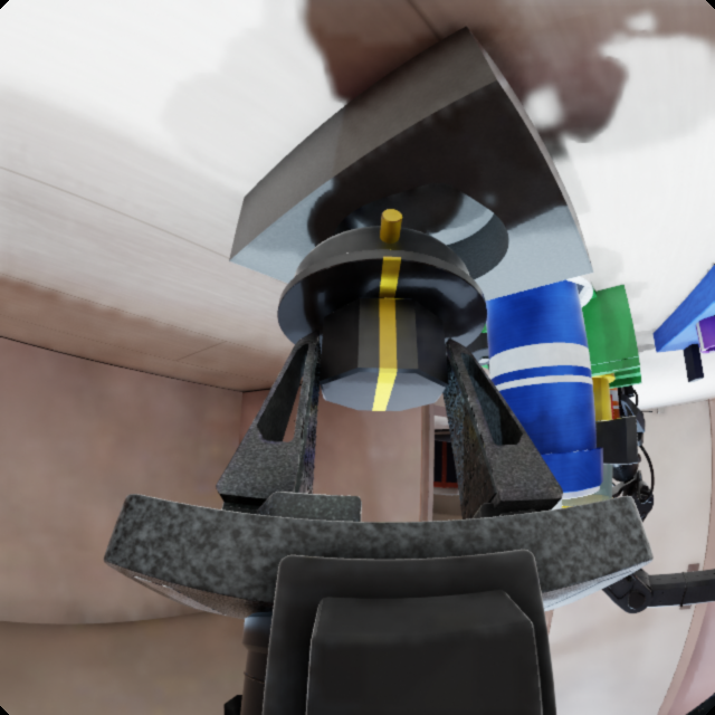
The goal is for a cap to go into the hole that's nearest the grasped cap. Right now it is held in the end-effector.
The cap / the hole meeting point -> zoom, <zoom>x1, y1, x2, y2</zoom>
<zoom>120, 50, 530, 460</zoom>
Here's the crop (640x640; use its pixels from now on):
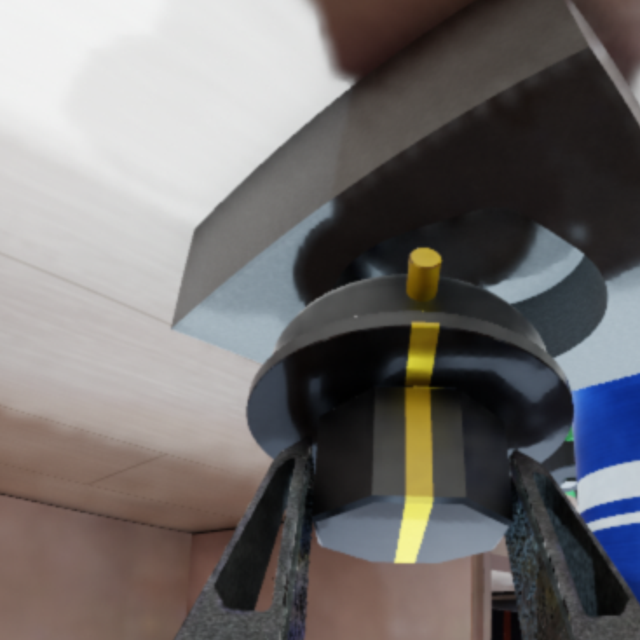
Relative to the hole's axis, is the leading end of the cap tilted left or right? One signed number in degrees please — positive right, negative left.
-1
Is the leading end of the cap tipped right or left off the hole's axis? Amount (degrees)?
left, 1°
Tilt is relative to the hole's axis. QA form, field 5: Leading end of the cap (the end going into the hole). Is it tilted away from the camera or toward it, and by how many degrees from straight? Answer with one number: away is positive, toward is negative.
10°
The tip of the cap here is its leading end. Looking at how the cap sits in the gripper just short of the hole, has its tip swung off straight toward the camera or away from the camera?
Its tip has swung 10° away from the camera.
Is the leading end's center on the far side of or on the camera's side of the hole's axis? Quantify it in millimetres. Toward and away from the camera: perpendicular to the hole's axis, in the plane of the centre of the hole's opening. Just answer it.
camera's side, 9.9 mm
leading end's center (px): (409, 366)
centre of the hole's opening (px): (469, 314)
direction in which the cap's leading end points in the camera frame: [0.03, -0.91, 0.42]
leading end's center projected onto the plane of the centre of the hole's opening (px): (409, 296)
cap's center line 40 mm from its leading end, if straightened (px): (408, 520)
